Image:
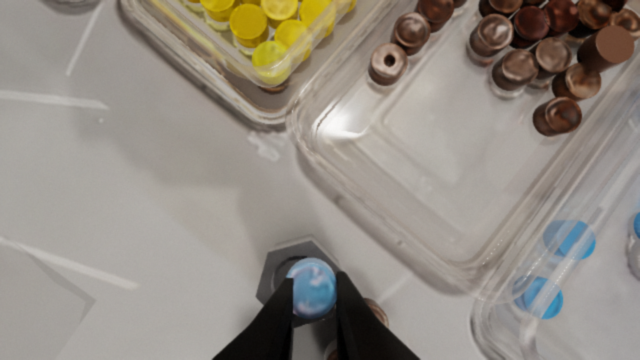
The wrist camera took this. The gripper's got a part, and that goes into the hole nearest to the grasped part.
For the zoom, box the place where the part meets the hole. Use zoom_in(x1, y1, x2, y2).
zoom_in(250, 200, 390, 340)
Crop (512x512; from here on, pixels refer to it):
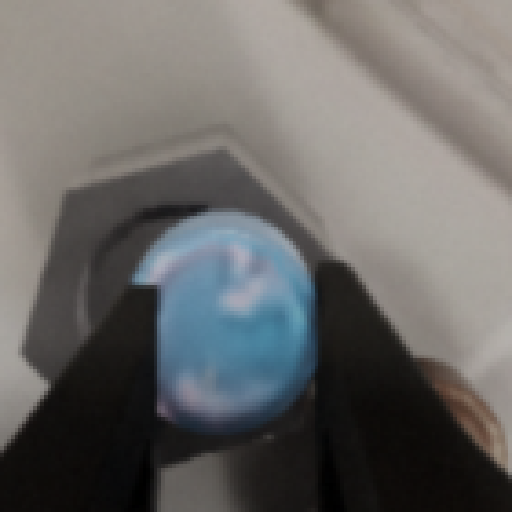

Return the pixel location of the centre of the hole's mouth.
x=181, y=309

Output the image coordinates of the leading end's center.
x=223, y=301

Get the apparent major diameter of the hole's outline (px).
216

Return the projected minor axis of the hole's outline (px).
208

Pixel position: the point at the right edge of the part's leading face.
x=313, y=301

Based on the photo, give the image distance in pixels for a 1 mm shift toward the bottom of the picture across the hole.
9.3

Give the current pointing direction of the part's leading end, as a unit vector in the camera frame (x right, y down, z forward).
[-0.01, 0.10, 1.00]

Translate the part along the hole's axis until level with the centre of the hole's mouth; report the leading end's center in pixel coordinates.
x=223, y=289

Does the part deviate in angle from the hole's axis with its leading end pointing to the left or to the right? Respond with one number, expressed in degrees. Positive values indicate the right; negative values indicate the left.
0.8

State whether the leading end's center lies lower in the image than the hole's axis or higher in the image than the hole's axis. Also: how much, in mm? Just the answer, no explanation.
2.1 mm higher

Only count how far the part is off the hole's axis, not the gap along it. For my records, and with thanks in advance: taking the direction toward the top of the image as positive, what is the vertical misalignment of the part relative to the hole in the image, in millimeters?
+2.1 mm

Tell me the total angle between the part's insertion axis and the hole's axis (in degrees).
0.9
